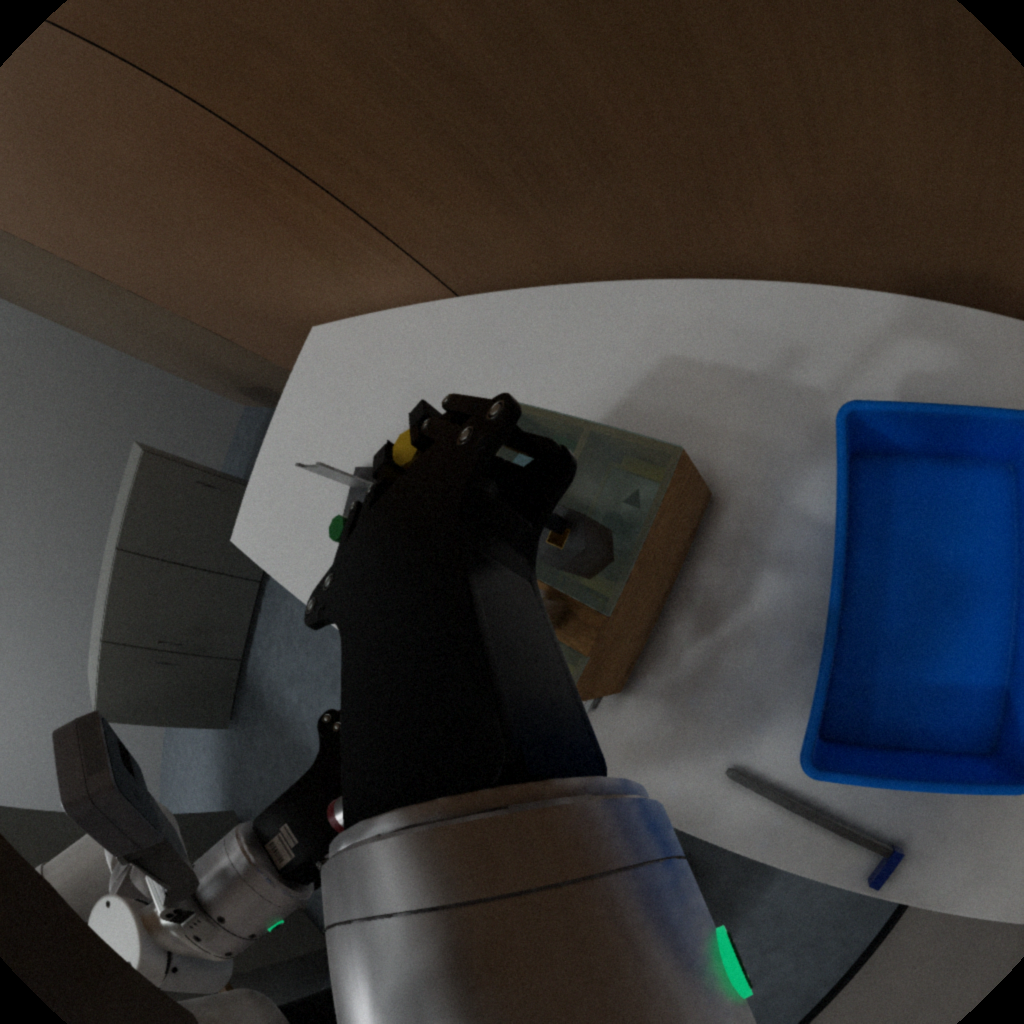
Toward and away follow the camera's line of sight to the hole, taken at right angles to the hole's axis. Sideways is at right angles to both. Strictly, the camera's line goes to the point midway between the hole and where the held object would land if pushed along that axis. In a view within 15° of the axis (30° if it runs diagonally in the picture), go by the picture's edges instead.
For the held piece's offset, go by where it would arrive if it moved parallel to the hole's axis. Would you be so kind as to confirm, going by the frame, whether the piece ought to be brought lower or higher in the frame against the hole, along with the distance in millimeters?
Lower, 5.9 mm

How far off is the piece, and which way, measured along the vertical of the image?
5.9 mm toward the top

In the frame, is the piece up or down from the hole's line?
It's up from the line in the frame.

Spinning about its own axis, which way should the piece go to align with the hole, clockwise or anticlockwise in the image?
It should go anticlockwise.

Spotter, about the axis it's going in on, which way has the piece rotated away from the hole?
Clockwise
